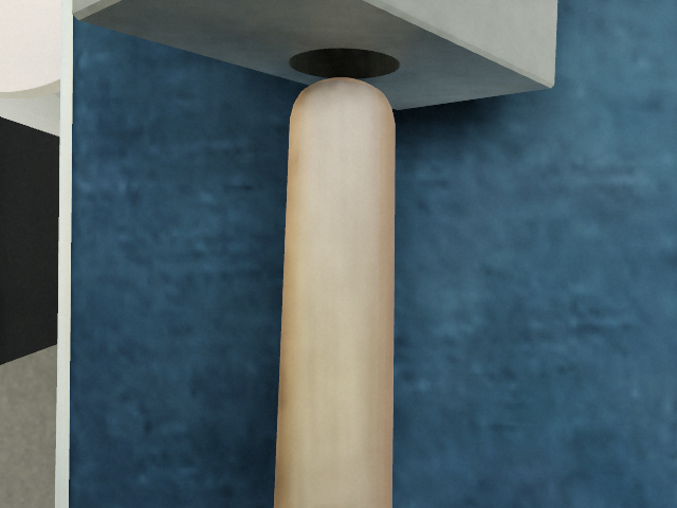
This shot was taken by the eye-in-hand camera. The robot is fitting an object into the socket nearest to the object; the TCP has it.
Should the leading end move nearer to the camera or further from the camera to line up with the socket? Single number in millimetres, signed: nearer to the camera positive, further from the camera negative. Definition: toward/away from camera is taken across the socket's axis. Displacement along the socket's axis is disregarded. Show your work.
Leading end at [343, 90], socket at [344, 65]
Gap along the axis ≈ 3.5 mm
Pushed straight in, it lands at [343, 64]
Its miss has a component of 0.0 px nearer to the camera
Scale that way ≈ 1.95 px/mm
Offset = 0.0 / 1.95 = 0.0 mm
Answer: 0.0

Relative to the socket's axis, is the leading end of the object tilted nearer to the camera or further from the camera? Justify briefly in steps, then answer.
If it were straight, the object would be seen about 77° from end-on
It's seen about 65° from end-on
Its rear end leans 77 - 65 = 12° nearer to the camera, so its leading end points further from the camera
Answer: further

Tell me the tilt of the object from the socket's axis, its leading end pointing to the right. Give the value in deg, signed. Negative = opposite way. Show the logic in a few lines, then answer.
Leading end at [343, 90]
30 mm back along its center line: [334, 301]
If it were straight, that would be at [337, 301]
The difference has a component of 2.7 px to the left
At about 7.23 px/mm, that's 2.7 / 7.23 = 0.4 mm
Its rear end leans asin(0.4 / 30) = 1° that way, so its leading end points to the right
Answer: 1

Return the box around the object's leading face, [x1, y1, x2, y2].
[299, 69, 386, 107]

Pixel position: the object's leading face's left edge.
[299, 88]

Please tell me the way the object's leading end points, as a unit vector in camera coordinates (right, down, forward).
[0.04, -0.99, 0.17]

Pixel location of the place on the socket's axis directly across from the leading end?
[343, 90]
